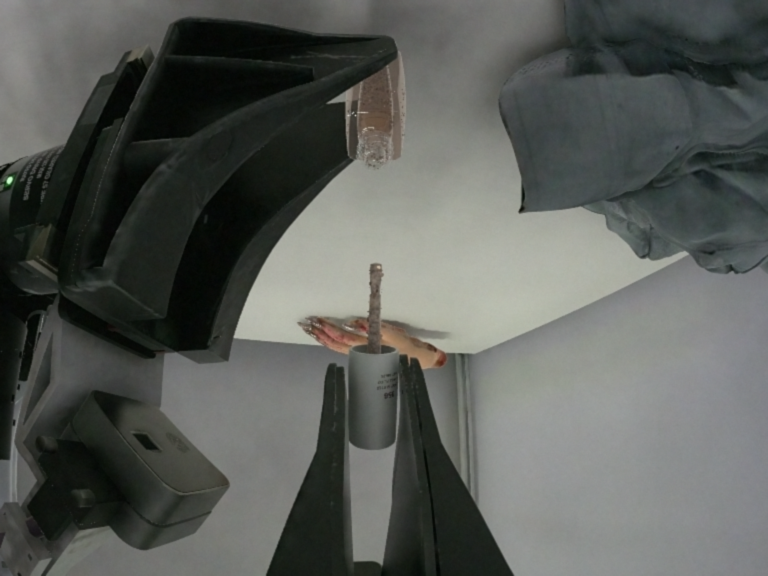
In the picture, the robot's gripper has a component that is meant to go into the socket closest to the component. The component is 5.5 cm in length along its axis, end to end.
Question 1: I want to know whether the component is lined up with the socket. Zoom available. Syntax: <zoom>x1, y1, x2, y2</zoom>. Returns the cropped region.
<zoom>240, 100, 500, 360</zoom>
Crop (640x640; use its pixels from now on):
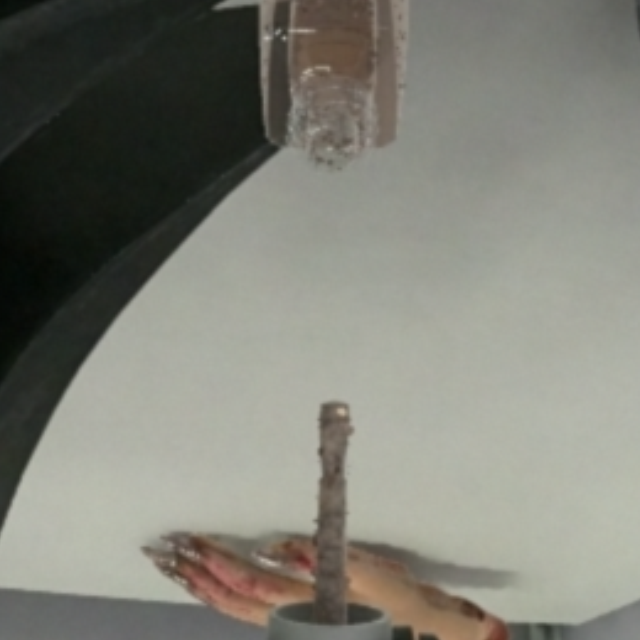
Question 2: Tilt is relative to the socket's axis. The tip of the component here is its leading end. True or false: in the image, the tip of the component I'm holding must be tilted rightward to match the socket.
False
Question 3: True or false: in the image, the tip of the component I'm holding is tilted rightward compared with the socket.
True
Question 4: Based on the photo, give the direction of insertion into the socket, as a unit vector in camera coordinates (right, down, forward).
[-0.02, -0.93, 0.37]
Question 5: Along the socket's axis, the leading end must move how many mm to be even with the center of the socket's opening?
35.2 mm
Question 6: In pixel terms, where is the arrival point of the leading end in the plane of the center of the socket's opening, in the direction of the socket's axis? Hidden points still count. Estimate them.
(332, 160)
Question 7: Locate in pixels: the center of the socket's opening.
(332, 151)
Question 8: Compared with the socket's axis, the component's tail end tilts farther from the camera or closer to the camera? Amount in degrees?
25° farther
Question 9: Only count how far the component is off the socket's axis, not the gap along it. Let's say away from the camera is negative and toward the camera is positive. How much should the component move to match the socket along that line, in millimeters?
+1.8 mm
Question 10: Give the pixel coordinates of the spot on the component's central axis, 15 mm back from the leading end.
(332, 529)
